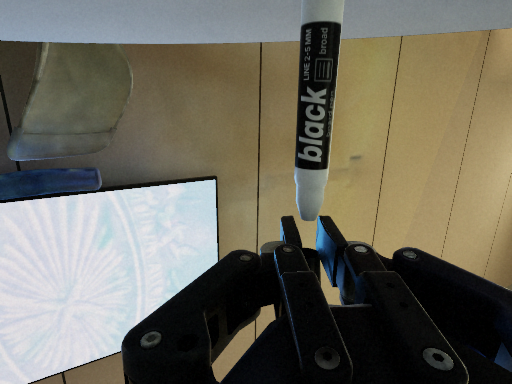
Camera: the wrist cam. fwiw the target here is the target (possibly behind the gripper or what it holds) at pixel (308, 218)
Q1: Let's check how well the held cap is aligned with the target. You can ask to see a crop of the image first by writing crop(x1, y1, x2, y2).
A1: crop(260, 190, 360, 290)
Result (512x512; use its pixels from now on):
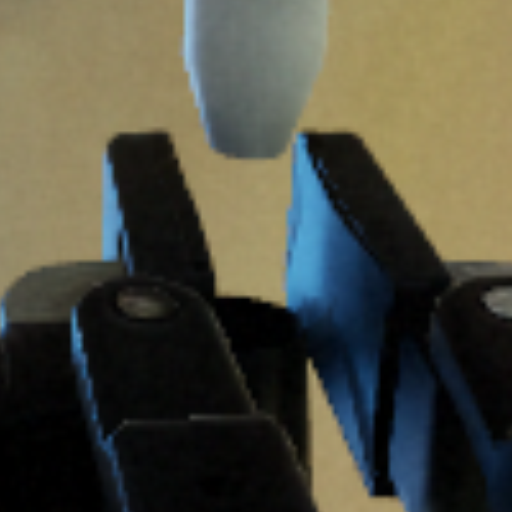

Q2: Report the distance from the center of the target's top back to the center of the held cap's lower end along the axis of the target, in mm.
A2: 19

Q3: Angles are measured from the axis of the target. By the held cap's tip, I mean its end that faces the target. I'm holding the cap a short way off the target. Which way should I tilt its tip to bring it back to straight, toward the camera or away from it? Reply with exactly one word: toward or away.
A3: toward

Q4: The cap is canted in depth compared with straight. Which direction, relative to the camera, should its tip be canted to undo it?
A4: Toward the camera

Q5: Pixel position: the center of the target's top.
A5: [247, 146]

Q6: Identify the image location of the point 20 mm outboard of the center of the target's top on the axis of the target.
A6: [235, 317]

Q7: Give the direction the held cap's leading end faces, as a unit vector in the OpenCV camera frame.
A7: [0.02, -0.98, -0.19]

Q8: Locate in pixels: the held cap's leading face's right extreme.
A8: [308, 327]

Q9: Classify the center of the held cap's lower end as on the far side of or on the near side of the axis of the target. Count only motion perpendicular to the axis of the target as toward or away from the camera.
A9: near side

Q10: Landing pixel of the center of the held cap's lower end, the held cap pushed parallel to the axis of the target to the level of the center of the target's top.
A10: [246, 154]
